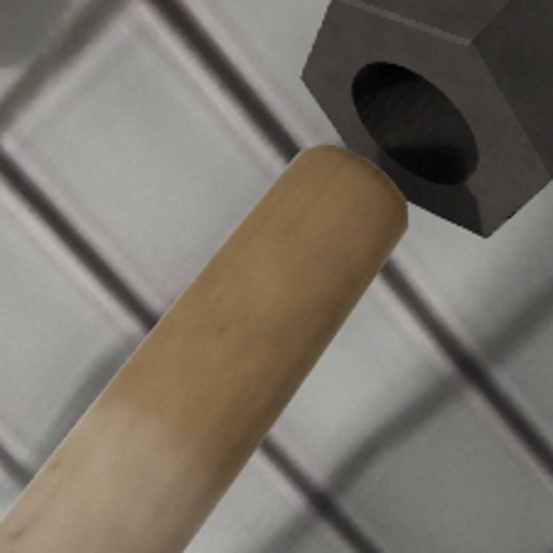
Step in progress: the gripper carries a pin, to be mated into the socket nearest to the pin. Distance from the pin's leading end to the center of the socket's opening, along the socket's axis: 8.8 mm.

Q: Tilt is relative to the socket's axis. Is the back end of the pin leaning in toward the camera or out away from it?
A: away
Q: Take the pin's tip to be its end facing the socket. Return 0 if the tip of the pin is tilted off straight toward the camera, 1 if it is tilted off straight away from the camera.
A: 0
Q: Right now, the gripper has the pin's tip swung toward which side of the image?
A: Left
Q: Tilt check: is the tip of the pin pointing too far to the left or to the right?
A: left
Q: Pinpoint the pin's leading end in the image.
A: [366, 173]
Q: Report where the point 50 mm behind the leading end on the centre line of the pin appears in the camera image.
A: [142, 469]
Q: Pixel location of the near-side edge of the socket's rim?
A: [443, 93]
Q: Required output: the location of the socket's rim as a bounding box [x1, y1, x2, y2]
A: [352, 62, 477, 185]
